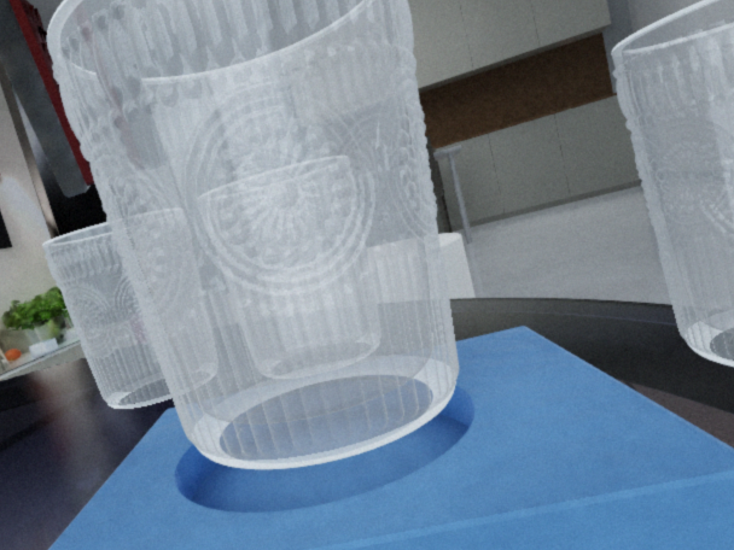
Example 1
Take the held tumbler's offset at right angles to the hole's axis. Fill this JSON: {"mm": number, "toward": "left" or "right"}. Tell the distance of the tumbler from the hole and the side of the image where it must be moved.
{"mm": 2, "toward": "left"}
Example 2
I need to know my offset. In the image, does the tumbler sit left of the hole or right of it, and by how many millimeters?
Right of it, 2 mm
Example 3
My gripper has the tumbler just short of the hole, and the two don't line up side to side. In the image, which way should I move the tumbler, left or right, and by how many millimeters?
Left, 2 mm
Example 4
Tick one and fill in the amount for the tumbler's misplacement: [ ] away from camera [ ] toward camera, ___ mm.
Away from camera, 3 mm
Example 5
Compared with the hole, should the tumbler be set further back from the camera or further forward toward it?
Further forward
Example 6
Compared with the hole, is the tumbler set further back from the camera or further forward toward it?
Further back
